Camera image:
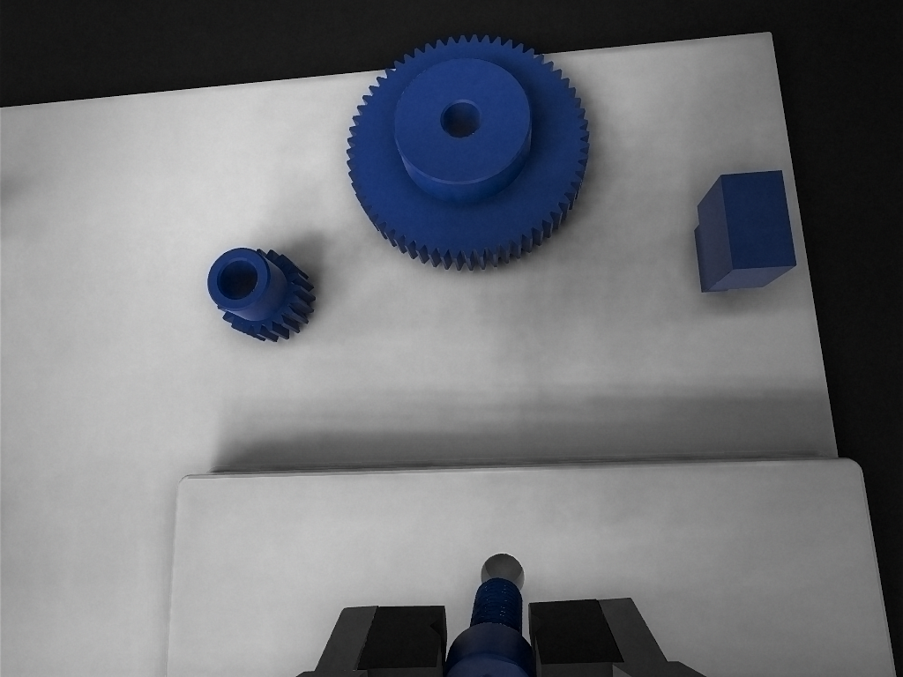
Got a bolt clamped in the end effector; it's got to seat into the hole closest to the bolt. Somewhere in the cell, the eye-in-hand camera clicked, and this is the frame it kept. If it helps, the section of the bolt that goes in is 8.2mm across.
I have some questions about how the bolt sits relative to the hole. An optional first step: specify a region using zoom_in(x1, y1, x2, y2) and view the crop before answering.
zoom_in(380, 457, 600, 677)
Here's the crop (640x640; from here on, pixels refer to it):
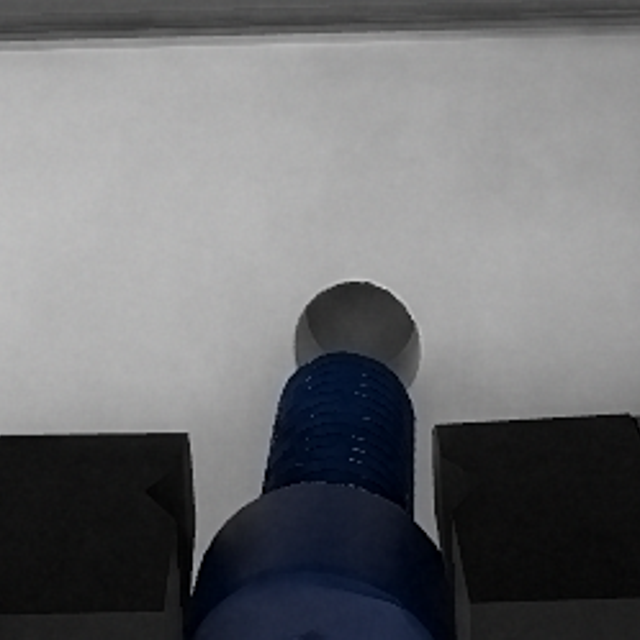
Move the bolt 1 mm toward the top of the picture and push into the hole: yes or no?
No. That move goes the wrong way. Tilt the bolt's back end 12 degrees toward the top of the picture, pivoting on its leading end. Move the bolt 1 mm toward the bottom of the picture. Then slide it straight in.
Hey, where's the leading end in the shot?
(345, 415)
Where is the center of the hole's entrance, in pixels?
(357, 347)
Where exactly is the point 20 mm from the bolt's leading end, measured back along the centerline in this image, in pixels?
(327, 610)
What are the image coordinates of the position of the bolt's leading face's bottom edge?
(347, 484)
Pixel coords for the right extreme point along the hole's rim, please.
(420, 348)
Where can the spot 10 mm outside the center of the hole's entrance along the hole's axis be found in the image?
(354, 379)
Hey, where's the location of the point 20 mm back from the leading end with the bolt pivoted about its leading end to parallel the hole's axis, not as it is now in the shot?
(334, 523)
